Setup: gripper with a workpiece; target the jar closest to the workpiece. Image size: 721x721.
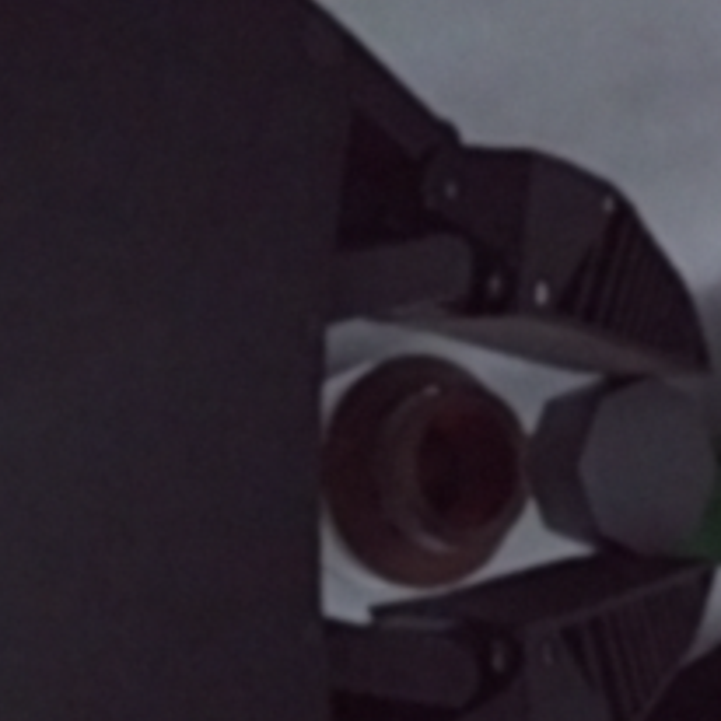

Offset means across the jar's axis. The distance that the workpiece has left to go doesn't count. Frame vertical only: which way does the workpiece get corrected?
Toward the top

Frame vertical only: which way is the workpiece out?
Toward the bottom

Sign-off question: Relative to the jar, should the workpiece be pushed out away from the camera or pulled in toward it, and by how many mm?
In toward the camera, 8 mm

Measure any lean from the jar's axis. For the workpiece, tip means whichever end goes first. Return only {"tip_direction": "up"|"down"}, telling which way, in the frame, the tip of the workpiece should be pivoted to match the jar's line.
{"tip_direction": "down"}

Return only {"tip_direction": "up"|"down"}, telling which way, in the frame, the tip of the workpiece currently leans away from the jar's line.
{"tip_direction": "up"}
